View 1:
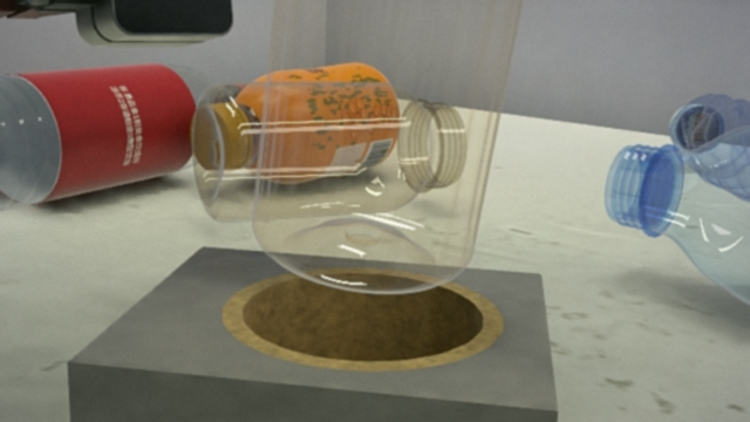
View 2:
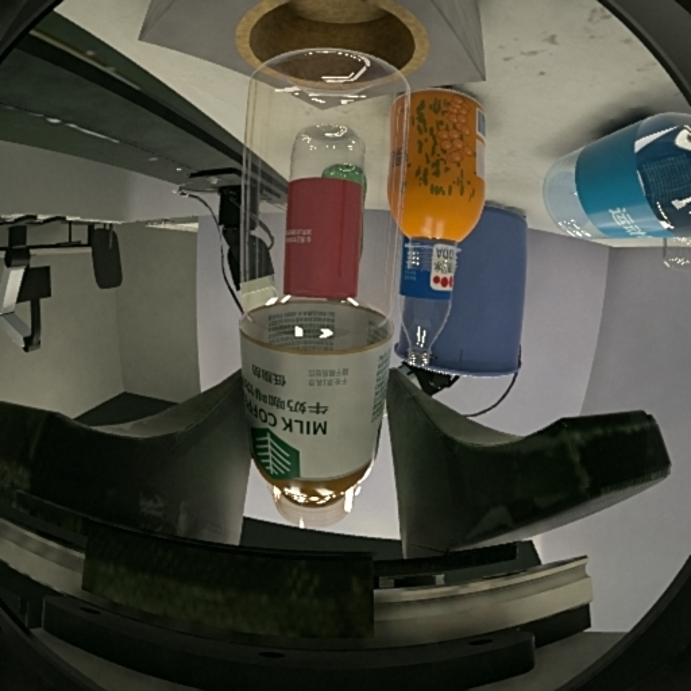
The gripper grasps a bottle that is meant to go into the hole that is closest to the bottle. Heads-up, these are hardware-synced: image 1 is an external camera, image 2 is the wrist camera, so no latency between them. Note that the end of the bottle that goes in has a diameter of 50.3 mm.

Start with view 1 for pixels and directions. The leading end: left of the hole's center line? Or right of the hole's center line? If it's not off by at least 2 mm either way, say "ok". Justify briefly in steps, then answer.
Leading end at [360, 255], hole at [363, 311]
Gap along the axis ≈ 12.9 mm
Pushed straight in, it lands at [358, 308]
Its miss has a component of 5.4 px left
Scale that way ≈ 4.33 px/mm
Offset = 5.4 / 4.33 = 1.2 mm
Answer: ok
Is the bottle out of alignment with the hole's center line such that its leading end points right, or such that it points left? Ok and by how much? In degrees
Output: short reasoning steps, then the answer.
Leading end at [360, 255]
50 mm back along its center line: [392, 37]
If it were straight, that would be at [368, 32]
The difference has a component of 24.4 px right
At about 4.73 px/mm, that's 24.4 / 4.73 = 5.2 mm
Its back end leans asin(5.2 / 50) = 6° that way, so its leading end points left
Answer: 6° left
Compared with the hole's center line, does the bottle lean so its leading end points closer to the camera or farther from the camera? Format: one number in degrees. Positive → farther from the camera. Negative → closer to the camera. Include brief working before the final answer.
If it were straight, the bottle would be seen about 73° from end-on
It's seen about 67° from end-on
Its back end leans 73 - 67 = 6° closer to the camera, so its leading end points farther from the camera
Answer: 6
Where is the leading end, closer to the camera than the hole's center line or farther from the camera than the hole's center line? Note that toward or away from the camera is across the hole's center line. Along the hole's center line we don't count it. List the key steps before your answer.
View 1: leading end at [360, 255], hole at [363, 311]
View 2: leading end at [330, 73], hole at [331, 47]
Let g be the gap along the axis, d the offset away from view 1's camera, and s the offset to the right in view 1
s ≈ -1.2 mm
In view 1 it looks 12.8 mm out along the axis: 0.93 g + 0.36 d = 12.8
In view 2 it looks 9.1 mm out along the axis: 0.81 g - 0.44 d + 0.38 s = 9.1
Solving: g = 12.9 mm, d = 2.1 mm
Answer: Farther
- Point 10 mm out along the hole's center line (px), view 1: [364, 270]
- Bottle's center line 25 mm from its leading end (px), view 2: [325, 143]
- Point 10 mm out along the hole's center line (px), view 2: [329, 69]
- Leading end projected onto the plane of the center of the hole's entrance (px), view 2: [333, 43]
